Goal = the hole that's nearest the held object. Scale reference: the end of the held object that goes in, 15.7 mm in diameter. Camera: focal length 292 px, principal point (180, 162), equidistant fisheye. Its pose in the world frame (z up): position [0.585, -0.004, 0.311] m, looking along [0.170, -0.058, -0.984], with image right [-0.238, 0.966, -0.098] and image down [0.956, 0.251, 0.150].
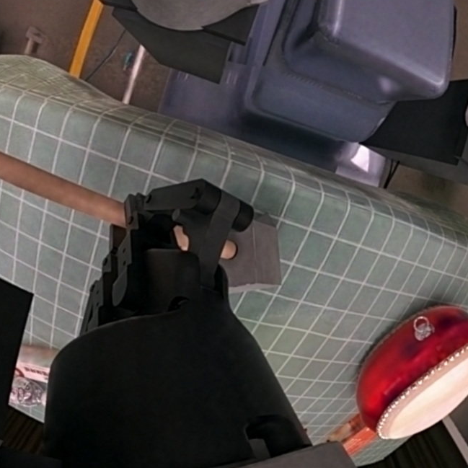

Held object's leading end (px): (230, 250)
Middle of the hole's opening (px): (231, 250)
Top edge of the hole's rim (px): (233, 241)
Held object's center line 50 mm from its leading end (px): (188, 237)
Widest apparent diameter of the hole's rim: 19 px
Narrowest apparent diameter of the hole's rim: 13 px
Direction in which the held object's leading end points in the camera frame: [0.76, 0.39, 0.52]
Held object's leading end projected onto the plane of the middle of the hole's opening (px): (232, 251)
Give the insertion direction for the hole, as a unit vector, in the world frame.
[0.22, 0.82, -0.53]
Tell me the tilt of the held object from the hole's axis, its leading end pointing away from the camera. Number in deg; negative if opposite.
2
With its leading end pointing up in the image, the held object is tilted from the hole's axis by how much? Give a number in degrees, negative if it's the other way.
-3
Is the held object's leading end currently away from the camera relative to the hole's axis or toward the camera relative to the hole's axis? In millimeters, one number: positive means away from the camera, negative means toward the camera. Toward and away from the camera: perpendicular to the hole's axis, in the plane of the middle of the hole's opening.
-1.8
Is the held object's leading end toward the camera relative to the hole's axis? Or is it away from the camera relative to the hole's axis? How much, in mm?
Toward, 1.8 mm
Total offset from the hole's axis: 1.8 mm
